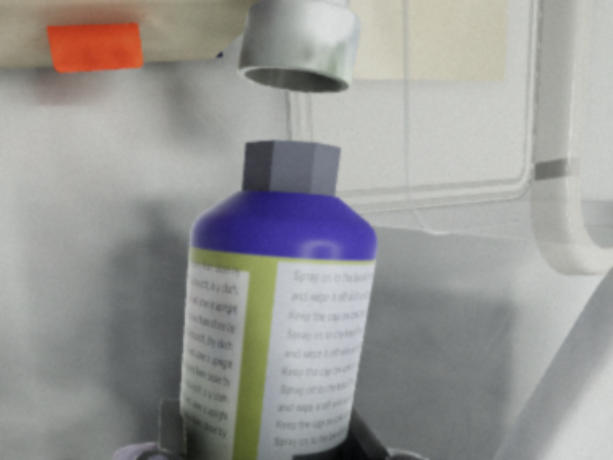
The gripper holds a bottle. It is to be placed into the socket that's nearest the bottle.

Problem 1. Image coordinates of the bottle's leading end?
(291, 147)

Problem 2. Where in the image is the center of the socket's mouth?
(292, 80)

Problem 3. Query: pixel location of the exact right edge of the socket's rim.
(342, 87)

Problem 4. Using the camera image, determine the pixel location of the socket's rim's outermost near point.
(294, 69)

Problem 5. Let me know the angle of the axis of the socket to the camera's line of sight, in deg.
80

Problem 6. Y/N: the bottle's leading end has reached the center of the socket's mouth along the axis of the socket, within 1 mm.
no

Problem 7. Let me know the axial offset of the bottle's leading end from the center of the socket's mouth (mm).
17.8

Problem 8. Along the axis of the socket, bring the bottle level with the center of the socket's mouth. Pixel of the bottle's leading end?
(306, 70)

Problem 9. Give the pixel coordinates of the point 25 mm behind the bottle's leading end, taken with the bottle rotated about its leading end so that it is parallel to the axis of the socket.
(273, 244)

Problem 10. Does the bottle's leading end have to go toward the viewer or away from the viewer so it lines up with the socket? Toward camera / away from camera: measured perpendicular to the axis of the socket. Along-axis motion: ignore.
away

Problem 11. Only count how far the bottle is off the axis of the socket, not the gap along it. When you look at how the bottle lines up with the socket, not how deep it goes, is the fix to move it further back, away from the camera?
Yes

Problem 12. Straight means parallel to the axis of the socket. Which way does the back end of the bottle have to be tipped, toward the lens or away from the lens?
Away from the lens

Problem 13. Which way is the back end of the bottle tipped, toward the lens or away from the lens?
Toward the lens

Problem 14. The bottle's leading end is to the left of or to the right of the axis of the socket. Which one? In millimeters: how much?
2.9 mm right

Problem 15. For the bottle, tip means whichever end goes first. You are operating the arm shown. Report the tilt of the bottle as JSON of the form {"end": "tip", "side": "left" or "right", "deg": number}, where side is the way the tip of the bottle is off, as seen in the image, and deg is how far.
{"end": "tip", "side": "left", "deg": 5}

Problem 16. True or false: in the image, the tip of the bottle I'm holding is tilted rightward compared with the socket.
False
